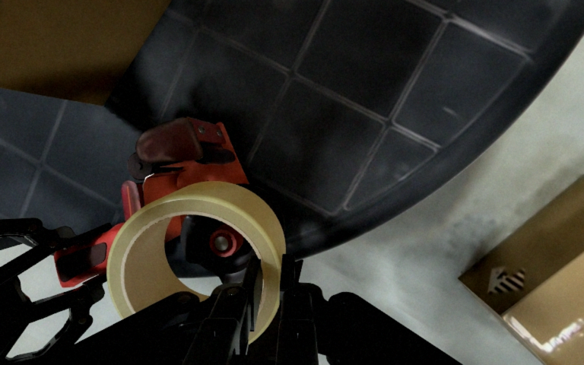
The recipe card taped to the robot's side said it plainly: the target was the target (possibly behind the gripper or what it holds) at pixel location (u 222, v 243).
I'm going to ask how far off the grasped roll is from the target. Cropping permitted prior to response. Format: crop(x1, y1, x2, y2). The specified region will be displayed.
crop(70, 125, 310, 365)
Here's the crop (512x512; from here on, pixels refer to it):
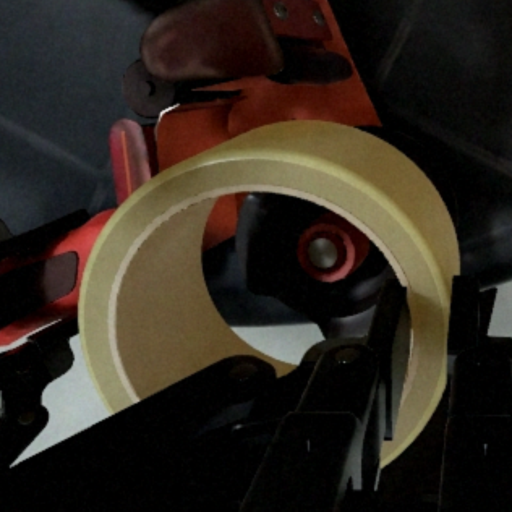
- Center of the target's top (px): (325, 252)
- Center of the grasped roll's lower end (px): (314, 262)
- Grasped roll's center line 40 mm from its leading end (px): (275, 319)
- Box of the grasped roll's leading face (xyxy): [170, 119, 459, 395]
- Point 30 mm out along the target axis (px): (290, 282)
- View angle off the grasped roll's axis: 26°
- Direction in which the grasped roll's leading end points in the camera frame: [0.01, -0.16, 0.99]
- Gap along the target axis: 13.7 mm
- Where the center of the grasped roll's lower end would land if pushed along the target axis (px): (329, 250)
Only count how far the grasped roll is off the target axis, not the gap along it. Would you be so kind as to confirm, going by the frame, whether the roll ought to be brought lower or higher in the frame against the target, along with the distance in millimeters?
Lower, 1.0 mm
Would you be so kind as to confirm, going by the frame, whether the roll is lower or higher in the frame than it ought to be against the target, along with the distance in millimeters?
Higher, 1.0 mm
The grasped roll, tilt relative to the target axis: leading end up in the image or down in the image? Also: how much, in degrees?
Up, 4°
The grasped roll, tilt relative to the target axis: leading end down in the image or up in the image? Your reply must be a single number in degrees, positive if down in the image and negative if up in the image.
-4
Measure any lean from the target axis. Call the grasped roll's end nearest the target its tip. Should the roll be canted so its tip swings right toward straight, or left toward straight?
Right
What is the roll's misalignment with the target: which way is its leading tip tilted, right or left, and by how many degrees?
Left, 7 degrees
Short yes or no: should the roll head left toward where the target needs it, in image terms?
Yes
